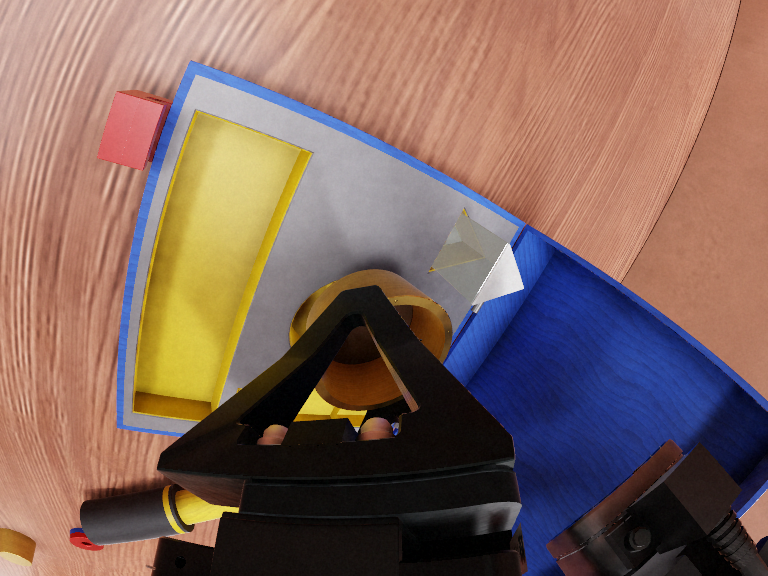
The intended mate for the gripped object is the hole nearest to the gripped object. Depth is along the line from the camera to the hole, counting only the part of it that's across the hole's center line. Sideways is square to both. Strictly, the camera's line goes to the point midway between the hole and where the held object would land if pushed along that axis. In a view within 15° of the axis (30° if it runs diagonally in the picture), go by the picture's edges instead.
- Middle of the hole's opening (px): (347, 329)
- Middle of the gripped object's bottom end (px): (362, 320)
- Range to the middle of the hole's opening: 18.0 cm
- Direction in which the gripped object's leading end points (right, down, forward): [-0.38, -0.52, 0.76]
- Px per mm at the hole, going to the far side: 1.5
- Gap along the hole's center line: 17.6 mm
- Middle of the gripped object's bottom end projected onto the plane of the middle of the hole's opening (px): (349, 298)

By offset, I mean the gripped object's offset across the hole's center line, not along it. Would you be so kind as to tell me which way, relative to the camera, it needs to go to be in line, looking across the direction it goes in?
Away from the camera

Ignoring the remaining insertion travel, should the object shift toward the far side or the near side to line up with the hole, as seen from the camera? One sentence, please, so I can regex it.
It should shift toward the far side.

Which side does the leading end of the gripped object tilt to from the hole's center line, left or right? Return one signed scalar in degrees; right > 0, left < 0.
+1.2
